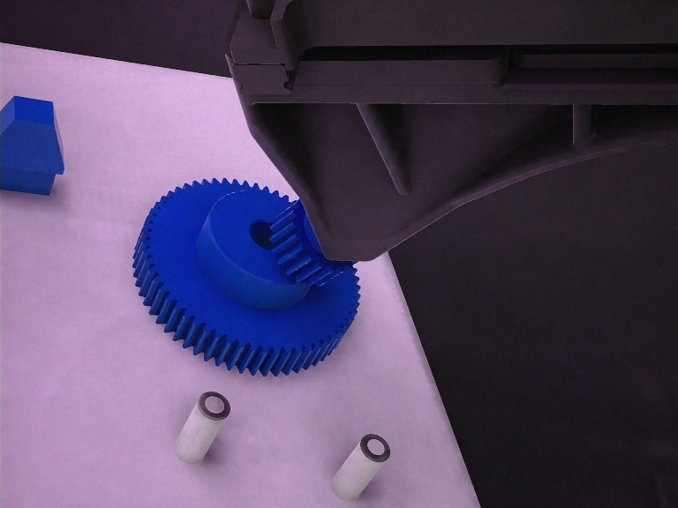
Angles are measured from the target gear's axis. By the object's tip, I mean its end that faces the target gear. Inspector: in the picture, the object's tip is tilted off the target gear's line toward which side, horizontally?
Left

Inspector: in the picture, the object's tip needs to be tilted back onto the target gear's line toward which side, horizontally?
Right

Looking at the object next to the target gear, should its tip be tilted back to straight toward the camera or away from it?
Its tip should be tilted back toward the camera.

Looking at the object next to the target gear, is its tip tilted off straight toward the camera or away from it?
Its tip is tilted off away from the camera.

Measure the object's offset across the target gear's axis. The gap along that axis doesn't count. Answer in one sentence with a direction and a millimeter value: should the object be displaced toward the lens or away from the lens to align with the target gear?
It should be displaced 3 mm away from the lens.

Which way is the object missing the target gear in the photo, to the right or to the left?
It's missing it to the right.
